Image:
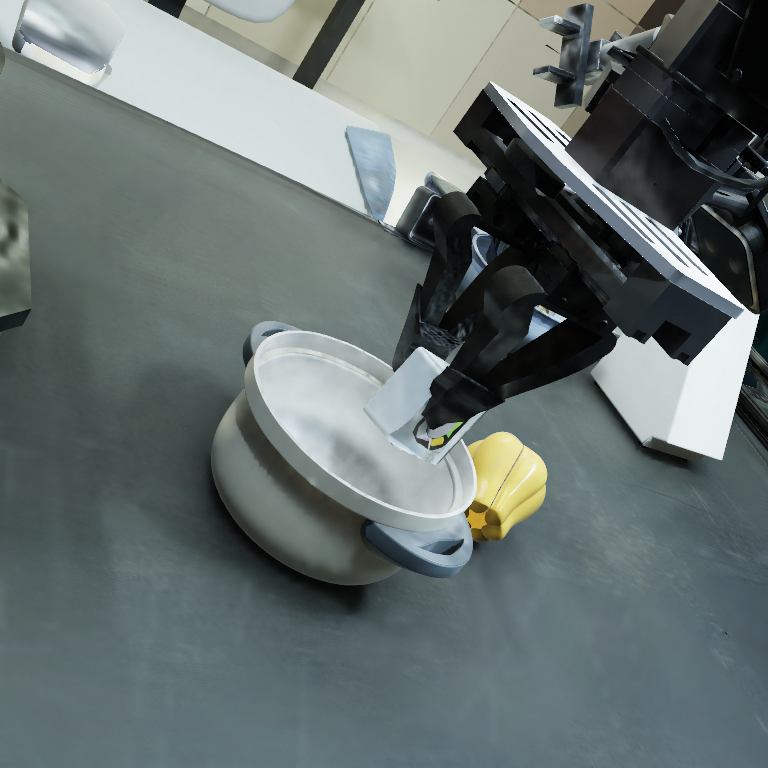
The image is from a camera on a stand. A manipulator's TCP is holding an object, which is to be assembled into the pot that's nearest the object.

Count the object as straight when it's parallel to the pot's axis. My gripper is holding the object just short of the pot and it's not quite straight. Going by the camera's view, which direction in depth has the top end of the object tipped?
Away from the camera
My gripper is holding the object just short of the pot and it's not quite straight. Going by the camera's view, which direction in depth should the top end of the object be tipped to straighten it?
Toward the camera
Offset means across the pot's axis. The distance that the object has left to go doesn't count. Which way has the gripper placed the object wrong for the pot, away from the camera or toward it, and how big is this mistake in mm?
Toward the camera, 14 mm.
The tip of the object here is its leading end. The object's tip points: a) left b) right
a
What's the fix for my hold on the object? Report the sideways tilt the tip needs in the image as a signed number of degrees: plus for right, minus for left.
5°
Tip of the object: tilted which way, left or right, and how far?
5° to the left
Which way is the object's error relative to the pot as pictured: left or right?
Right
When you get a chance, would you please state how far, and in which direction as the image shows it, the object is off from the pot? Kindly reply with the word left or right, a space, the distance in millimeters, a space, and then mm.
right 16 mm
